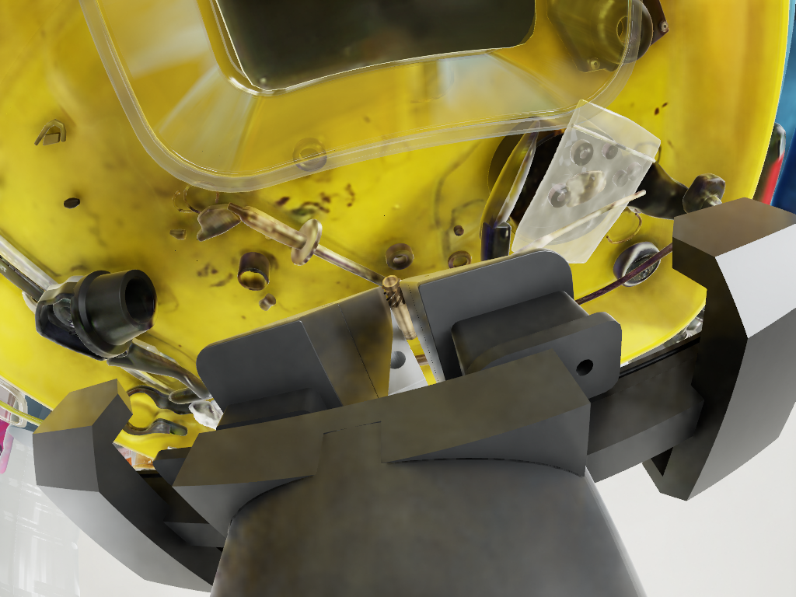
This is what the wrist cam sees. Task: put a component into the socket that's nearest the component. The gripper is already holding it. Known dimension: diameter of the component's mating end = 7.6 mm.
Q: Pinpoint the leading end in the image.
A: x=410, y=333
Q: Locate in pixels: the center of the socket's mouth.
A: x=395, y=359
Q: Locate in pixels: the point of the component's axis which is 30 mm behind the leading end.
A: x=392, y=286
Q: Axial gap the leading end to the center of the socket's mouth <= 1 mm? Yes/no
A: yes
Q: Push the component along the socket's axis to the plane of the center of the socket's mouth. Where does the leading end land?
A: x=411, y=334
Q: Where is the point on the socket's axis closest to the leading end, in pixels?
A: x=395, y=359
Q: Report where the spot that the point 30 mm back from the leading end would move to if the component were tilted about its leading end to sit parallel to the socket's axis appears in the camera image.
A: x=394, y=289
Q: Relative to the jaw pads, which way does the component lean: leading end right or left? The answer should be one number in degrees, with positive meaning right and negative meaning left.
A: 0
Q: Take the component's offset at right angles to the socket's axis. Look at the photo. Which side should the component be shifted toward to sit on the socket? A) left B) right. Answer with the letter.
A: A
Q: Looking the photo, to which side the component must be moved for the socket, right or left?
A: Left
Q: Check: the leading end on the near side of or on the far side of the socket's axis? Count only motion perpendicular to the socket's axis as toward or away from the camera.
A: far side
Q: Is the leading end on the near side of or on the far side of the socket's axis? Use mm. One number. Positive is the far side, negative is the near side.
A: 8.7
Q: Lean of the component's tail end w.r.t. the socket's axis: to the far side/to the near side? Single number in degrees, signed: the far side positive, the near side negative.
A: 4
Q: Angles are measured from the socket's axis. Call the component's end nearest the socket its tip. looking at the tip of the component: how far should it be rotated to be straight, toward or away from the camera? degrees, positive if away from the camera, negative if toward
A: +4°
